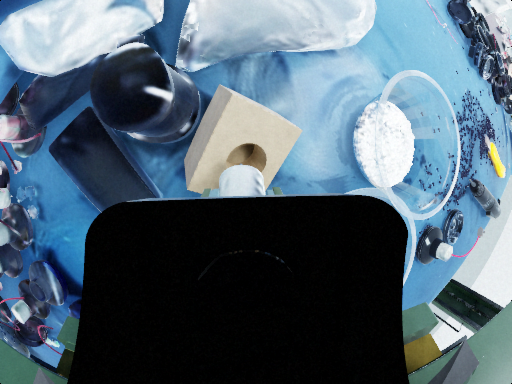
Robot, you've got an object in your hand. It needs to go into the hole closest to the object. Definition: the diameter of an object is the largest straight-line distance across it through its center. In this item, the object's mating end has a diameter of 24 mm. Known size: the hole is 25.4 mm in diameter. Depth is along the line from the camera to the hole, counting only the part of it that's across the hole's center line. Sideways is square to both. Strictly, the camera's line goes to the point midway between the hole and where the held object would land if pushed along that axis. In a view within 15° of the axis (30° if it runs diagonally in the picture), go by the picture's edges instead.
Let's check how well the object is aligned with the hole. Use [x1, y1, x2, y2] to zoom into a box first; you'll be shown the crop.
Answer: [200, 110, 300, 210]
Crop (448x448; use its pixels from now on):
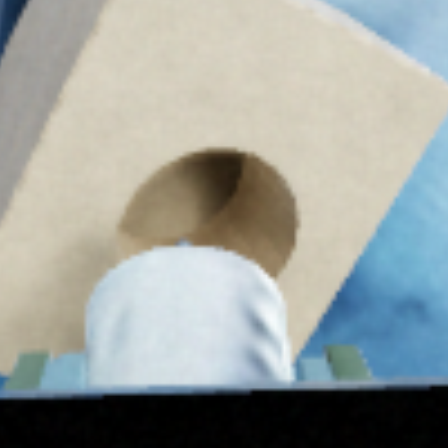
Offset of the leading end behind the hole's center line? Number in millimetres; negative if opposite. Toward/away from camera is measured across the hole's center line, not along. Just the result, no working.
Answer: -1.9
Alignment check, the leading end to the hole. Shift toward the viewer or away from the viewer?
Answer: away
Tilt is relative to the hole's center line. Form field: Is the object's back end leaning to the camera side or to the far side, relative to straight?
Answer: The back end leans 5° to the far side.
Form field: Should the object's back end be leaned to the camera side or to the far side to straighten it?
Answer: The back end should be leaned 5° to the camera side.
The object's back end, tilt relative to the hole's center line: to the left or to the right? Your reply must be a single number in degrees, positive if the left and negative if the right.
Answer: 18
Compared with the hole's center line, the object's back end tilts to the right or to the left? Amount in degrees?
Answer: 18° left
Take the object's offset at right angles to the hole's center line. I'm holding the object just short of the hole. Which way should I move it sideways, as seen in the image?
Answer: Right.
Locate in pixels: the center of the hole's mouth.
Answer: (209, 236)
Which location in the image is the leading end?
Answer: (183, 245)
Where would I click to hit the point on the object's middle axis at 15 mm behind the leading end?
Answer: (185, 327)
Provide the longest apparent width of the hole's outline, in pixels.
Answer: 191
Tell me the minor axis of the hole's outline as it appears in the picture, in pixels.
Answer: 161
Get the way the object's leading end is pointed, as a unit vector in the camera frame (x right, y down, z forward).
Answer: [-0.07, -0.74, 0.67]
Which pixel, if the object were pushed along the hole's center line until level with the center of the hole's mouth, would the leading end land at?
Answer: (180, 240)
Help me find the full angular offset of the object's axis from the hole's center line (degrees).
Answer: 18
